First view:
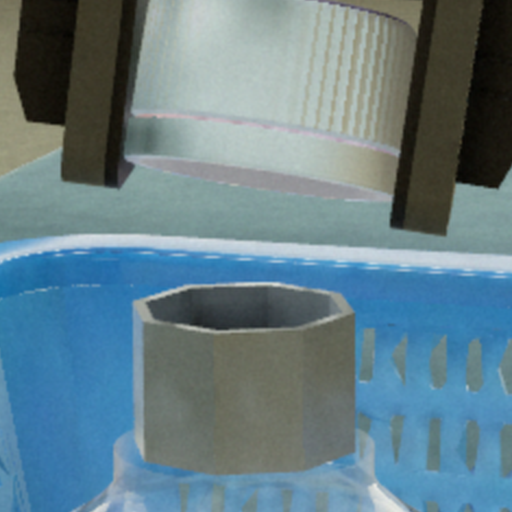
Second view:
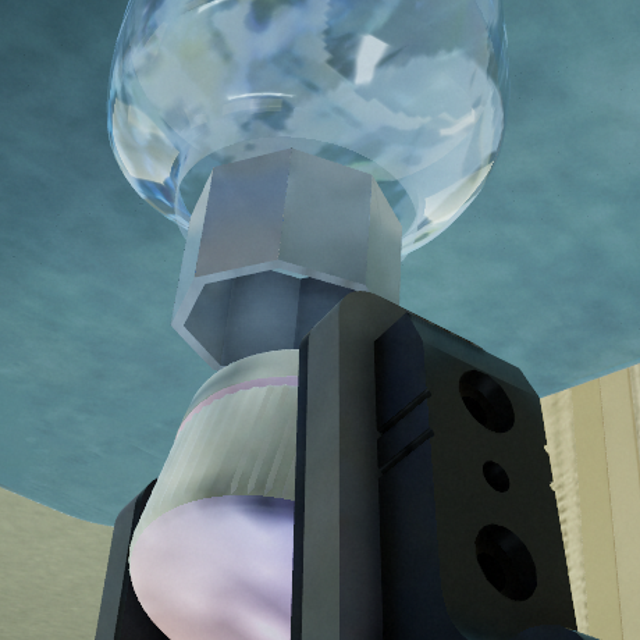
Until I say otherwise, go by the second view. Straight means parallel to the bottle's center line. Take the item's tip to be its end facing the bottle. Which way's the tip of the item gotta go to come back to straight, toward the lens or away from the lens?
Toward
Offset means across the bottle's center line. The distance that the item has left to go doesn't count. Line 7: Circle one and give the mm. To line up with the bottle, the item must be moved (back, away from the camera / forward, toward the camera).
Forward, toward the camera, 0.6 mm
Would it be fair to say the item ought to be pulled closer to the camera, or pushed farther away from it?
pulled
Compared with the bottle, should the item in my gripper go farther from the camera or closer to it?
It should go closer to the camera.
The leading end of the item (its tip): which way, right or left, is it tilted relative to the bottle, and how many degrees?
Right, 10°
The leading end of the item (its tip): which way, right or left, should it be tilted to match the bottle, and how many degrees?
Left, 10°
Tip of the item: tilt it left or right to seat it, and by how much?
Left by 10°
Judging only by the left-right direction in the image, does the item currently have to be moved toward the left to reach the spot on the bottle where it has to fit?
Yes
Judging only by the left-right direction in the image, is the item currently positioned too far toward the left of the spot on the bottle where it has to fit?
No
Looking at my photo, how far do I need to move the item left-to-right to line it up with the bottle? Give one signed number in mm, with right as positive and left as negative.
-6.1 mm
